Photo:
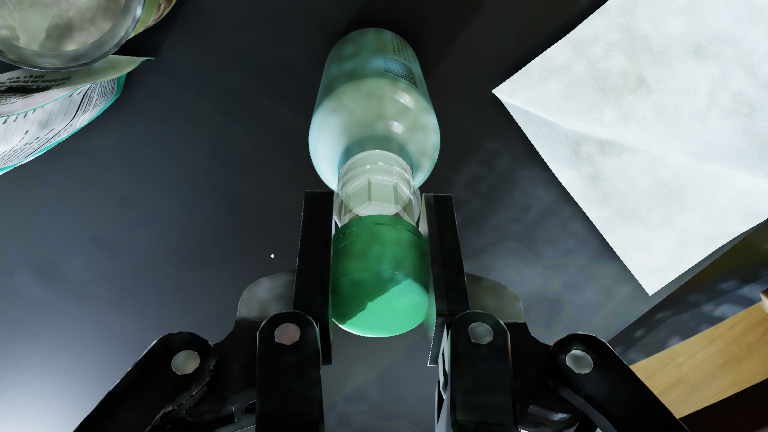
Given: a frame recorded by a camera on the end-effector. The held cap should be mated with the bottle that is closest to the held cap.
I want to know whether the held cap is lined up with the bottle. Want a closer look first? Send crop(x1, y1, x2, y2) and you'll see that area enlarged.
crop(280, 160, 470, 350)
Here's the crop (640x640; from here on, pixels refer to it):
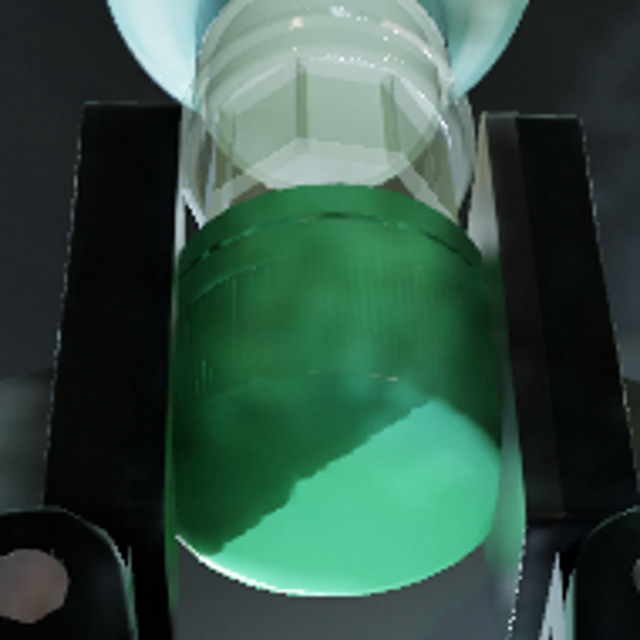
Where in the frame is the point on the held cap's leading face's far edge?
(331,412)
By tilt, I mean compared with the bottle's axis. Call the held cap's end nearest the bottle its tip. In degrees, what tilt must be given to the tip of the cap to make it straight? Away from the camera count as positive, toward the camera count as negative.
+14°
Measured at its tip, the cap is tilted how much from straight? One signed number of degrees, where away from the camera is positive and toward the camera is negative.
-14°
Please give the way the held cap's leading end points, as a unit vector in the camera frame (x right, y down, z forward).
[-0.03, -0.68, 0.73]
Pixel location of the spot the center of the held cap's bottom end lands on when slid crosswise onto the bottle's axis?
(330,296)
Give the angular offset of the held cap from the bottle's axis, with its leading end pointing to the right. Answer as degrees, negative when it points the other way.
0
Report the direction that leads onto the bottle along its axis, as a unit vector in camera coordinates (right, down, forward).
[-0.03, -0.47, 0.88]
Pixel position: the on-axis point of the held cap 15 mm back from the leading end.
(333,457)
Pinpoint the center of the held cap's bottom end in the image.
(328,303)
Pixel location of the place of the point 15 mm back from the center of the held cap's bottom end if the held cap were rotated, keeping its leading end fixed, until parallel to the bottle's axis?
(331,416)
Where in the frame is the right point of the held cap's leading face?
(493,297)
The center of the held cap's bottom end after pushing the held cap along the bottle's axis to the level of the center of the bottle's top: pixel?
(326,260)
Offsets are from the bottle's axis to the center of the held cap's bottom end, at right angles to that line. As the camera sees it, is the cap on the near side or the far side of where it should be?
the far side
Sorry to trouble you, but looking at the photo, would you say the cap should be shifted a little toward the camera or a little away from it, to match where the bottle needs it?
toward
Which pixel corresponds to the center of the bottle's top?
(328,253)
